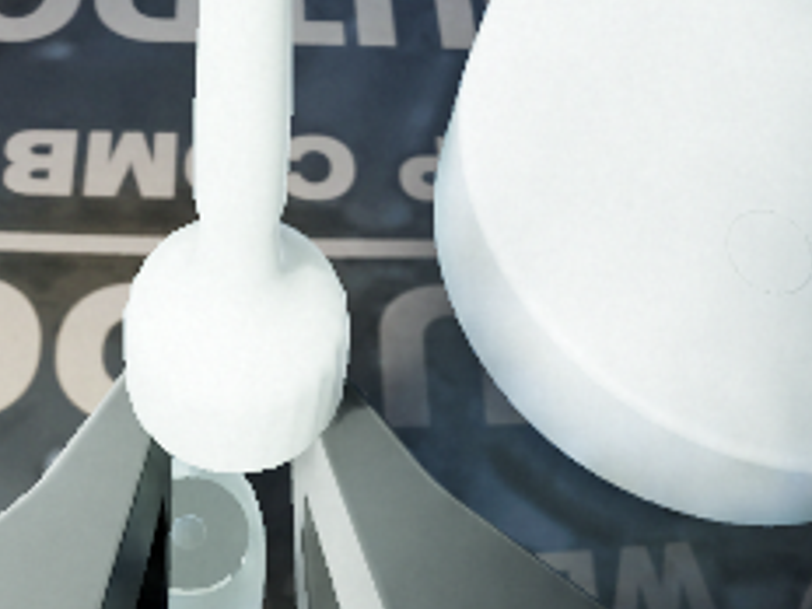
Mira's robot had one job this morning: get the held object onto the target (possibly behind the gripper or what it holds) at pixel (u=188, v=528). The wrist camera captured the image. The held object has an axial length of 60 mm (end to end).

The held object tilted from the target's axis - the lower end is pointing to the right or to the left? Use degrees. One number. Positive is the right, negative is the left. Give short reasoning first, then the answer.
Lower end at (235, 374)
30 mm back along its center line: (241, 158)
If it were straight, that would be at (249, 170)
The difference has a component of 7.6 px to the left
At about 16.39 px/mm, that's 7.6 / 16.39 = 0.5 mm
Its back end leans asin(0.5 / 30) = 1° that way, so its lower end points to the right
=> 1
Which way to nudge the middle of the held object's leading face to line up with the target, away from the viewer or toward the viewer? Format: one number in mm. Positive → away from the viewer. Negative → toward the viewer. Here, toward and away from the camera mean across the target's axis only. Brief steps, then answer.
Lower end at (235, 374), target at (188, 528)
Gap along the axis ≈ 35.1 mm
Pushed straight on, it lands at (226, 501)
Its miss has a component of 27.9 px away from the viewer
Scale that way ≈ 8.49 px/mm
Offset = 27.9 / 8.49 = 3.3 mm
=> -3.3
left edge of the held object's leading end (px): (126, 371)
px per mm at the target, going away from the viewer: 8.6
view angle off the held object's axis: 26 degrees
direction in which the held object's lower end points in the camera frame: [-0.01, 0.65, 0.76]
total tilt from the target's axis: 2 degrees
